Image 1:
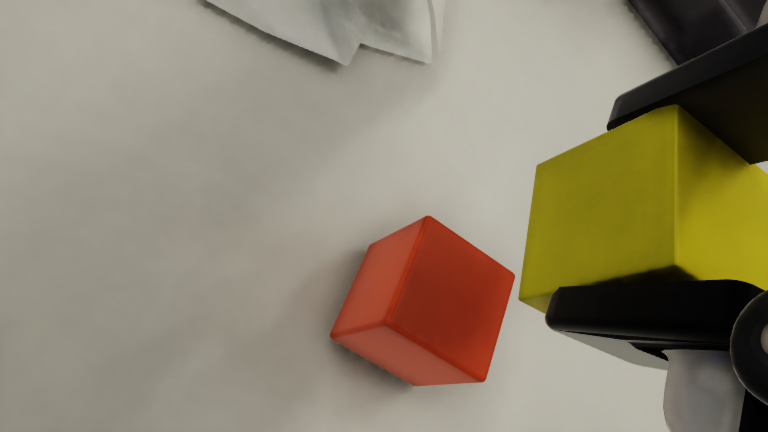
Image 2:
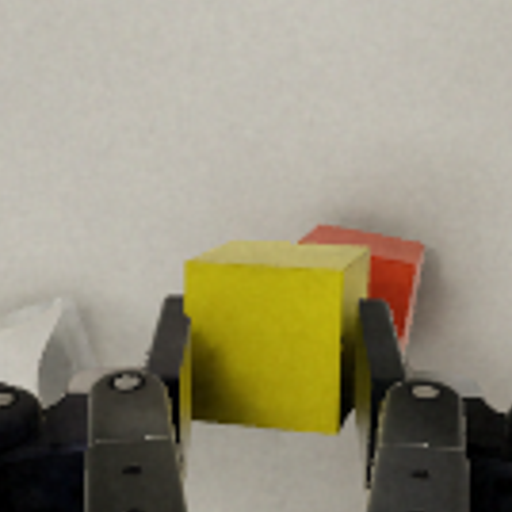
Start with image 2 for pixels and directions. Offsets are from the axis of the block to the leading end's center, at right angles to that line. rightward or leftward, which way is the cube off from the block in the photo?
leftward

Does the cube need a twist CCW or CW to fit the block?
It needs an 8° twist CW.

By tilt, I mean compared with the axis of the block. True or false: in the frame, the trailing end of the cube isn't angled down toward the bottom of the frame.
True

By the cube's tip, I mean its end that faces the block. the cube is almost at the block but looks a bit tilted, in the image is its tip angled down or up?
its tip is angled down.

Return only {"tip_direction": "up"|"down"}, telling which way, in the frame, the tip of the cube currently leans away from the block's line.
{"tip_direction": "down"}

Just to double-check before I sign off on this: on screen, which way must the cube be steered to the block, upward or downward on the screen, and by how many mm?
Downward, 6.8 mm
